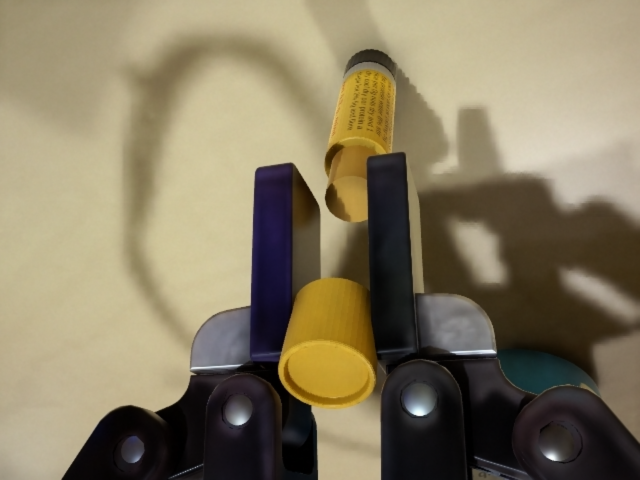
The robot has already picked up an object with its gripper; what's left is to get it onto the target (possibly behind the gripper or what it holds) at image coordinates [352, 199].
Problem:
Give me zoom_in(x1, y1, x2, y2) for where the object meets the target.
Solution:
zoom_in(160, 110, 460, 410)
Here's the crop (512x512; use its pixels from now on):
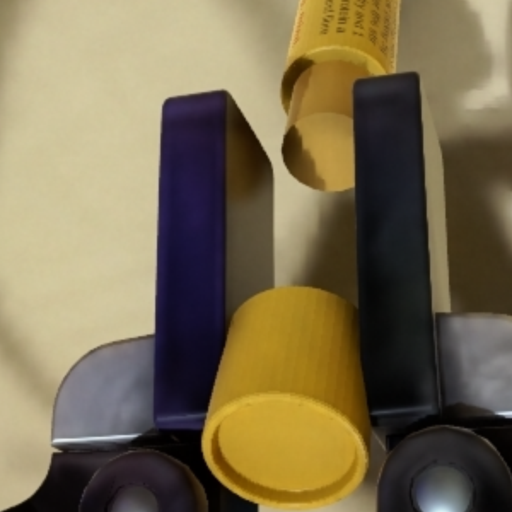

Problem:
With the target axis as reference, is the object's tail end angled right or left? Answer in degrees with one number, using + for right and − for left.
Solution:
-1

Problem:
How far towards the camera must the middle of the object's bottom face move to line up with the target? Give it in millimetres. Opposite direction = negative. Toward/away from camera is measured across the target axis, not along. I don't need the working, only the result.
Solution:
2.4

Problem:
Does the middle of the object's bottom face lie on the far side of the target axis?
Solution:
yes

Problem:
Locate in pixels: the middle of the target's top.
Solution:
[328, 153]

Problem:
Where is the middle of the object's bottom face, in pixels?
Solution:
[302, 342]

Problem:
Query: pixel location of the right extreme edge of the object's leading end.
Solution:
[377, 354]

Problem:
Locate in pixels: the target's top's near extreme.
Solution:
[334, 112]

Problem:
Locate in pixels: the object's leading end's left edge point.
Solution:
[228, 330]

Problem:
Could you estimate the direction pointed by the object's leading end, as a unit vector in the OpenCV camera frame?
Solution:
[0.13, -0.59, 0.80]

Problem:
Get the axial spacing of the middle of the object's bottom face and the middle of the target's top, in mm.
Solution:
30.9

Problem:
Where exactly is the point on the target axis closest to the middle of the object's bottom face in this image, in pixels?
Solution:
[303, 324]

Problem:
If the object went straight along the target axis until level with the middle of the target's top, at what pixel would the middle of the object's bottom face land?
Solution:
[327, 169]

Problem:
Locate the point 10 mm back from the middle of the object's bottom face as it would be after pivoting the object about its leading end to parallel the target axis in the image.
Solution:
[291, 415]
